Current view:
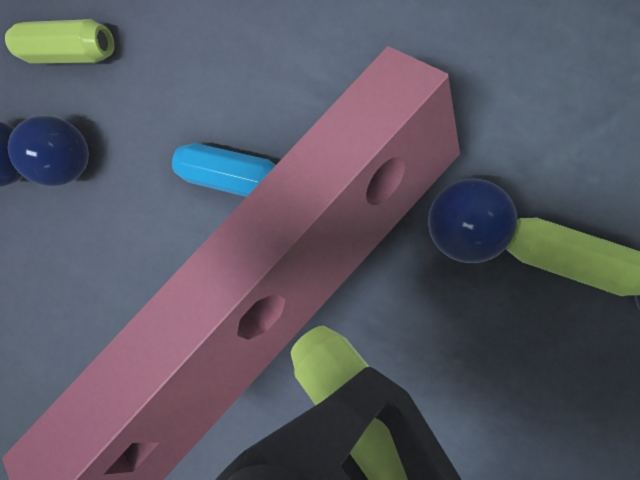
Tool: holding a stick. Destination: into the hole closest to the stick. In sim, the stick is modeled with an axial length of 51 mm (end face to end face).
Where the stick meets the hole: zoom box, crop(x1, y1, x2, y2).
crop(210, 160, 520, 470)
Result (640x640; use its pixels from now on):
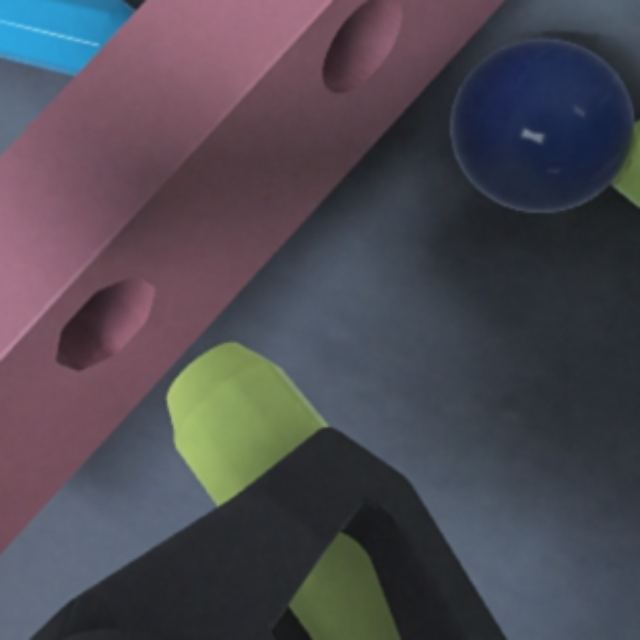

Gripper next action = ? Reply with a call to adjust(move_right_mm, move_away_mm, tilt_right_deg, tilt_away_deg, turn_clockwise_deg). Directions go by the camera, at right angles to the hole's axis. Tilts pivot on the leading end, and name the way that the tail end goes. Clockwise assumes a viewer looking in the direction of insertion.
adjust(-5.9, 4.7, 5, -3, 0)
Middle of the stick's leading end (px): [203, 372]
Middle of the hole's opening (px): [106, 324]
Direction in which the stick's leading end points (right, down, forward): [-0.59, -0.64, 0.49]
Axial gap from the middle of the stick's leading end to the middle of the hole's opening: 20 mm
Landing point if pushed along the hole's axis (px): [124, 288]
